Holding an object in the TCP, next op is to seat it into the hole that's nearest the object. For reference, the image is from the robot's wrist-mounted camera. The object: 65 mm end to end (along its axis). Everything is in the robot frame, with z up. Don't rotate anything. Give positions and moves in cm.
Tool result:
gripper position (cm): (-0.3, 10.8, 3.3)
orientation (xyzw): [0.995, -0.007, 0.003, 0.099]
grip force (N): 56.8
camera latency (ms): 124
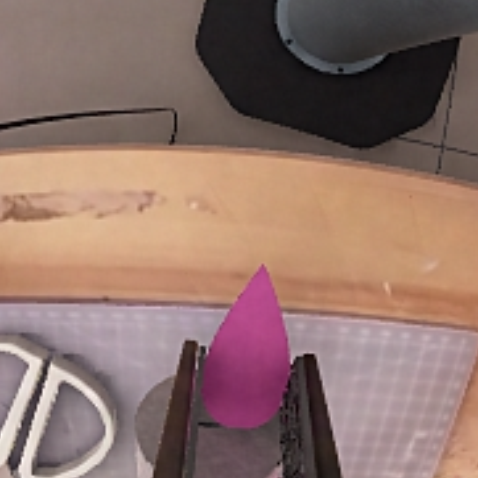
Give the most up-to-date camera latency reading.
124 ms
